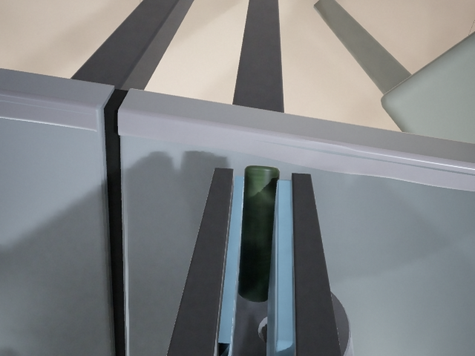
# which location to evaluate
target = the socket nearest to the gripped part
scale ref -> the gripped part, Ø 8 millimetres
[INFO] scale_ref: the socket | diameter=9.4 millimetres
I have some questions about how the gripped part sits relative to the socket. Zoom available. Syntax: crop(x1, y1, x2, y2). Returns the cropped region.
crop(120, 136, 340, 356)
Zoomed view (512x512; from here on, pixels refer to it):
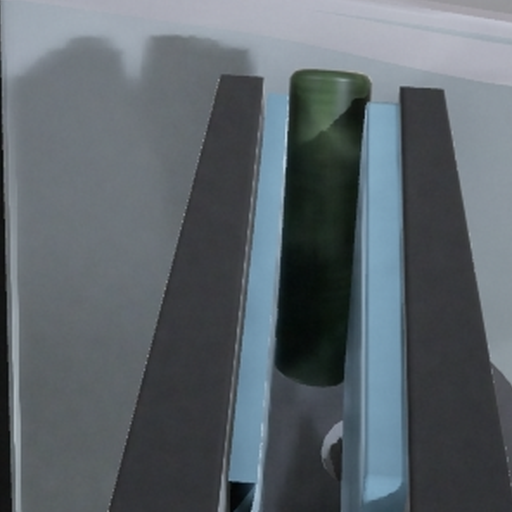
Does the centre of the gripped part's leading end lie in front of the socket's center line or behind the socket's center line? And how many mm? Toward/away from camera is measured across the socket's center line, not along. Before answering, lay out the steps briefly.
Leading end at (311, 378), socket at (364, 448)
Gap along the axis ≈ 8.9 mm
Pushed straight in, it lands at (327, 431)
Its miss has a component of 27.1 px away from the viewer
Scale that way ≈ 7.51 px/mm
Offset = 27.1 / 7.51 = 3.6 mm
=> behind, 3.6 mm
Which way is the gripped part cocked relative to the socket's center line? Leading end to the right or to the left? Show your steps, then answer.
Leading end at (311, 378)
30 mm back along its center line: (330, 107)
If it were straight, that would be at (246, 160)
The difference has a component of 97.0 px to the right
At about 10.54 px/mm, that's 97.0 / 10.54 = 9.2 mm
Its rear end leans asin(9.2 / 30) = 18° that way, so its leading end points to the left
=> left
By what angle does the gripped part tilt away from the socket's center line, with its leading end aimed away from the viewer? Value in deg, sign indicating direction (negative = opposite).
-17
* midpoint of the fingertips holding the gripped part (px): (323, 190)
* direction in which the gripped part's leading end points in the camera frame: [-0.05, 0.96, 0.26]
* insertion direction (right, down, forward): [0.22, 0.81, 0.55]
